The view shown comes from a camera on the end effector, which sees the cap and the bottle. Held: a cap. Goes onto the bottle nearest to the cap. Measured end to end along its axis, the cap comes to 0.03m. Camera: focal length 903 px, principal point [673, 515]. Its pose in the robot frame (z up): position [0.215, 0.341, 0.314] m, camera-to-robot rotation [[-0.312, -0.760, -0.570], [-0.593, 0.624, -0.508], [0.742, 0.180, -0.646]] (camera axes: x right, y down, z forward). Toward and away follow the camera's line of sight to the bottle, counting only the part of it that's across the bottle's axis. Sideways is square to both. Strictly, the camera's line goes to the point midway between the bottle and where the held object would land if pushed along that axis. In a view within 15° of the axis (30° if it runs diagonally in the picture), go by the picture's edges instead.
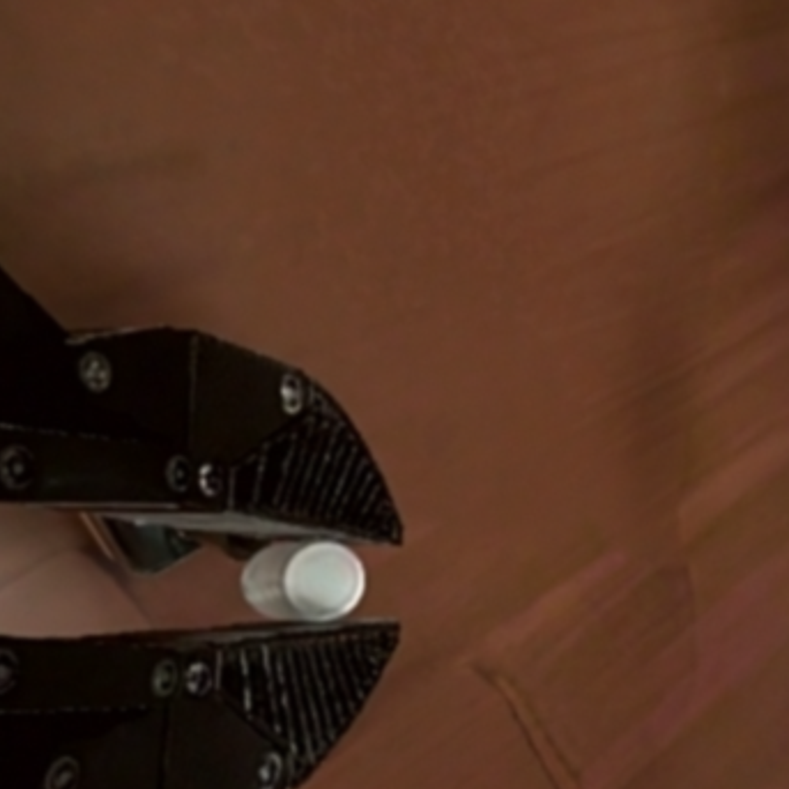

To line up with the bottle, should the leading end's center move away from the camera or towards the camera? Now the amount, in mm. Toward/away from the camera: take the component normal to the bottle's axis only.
4.3 mm towards
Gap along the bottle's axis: 15.8 mm
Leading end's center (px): [282, 581]

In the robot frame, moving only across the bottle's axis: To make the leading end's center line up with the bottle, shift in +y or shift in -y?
-y

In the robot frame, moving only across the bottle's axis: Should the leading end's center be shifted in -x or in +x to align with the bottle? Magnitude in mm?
6.2 mm +x
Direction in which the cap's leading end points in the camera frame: [-0.61, 0.06, 0.79]
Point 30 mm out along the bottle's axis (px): [310, 564]

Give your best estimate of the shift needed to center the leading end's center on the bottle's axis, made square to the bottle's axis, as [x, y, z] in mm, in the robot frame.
[6.2, -3.3, 0.0]
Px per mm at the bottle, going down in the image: 4.5

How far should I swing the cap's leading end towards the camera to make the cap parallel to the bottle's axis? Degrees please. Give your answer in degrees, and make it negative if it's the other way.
+16

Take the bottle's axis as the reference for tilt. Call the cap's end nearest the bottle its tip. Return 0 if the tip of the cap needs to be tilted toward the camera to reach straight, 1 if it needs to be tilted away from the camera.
0

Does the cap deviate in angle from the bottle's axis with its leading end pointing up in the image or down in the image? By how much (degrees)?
7° down

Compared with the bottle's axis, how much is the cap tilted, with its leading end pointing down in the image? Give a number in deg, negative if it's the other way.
+7

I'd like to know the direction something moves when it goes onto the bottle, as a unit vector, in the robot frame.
[0.00, 0.00, -1.00]
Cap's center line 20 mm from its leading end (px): [309, 580]
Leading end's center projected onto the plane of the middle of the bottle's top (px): [250, 565]

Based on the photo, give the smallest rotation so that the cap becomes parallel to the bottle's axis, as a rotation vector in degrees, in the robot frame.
[0, -18, 0]
